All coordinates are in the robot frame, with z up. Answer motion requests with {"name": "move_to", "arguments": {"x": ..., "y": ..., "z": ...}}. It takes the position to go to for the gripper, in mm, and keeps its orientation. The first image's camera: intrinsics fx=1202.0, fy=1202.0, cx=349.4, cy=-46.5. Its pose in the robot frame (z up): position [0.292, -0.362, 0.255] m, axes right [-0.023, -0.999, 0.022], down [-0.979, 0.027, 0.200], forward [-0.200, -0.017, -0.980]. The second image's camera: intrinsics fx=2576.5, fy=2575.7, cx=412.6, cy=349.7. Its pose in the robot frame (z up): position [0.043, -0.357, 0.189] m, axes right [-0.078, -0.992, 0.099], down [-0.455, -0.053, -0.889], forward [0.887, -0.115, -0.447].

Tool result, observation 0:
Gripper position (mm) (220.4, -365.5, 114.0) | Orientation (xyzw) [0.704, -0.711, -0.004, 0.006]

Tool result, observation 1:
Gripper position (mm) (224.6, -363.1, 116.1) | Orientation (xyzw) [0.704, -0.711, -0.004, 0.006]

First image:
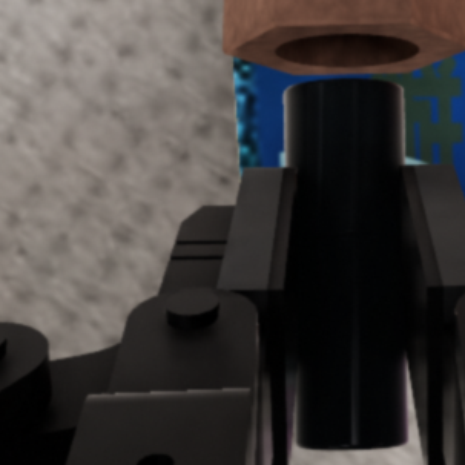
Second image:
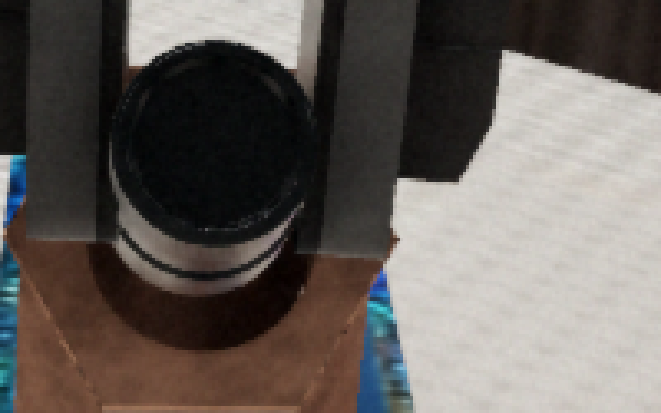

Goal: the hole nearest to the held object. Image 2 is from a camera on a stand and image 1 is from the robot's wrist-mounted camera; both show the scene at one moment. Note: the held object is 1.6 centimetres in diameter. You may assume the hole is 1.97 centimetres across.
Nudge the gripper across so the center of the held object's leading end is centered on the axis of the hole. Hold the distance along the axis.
{"name": "move_to", "arguments": {"x": 223.4, "y": -363.7, "z": 113.9}}
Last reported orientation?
[0.704, -0.711, -0.004, 0.006]
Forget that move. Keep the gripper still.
{"name": "move_to", "arguments": {"x": 224.6, "y": -363.1, "z": 116.1}}
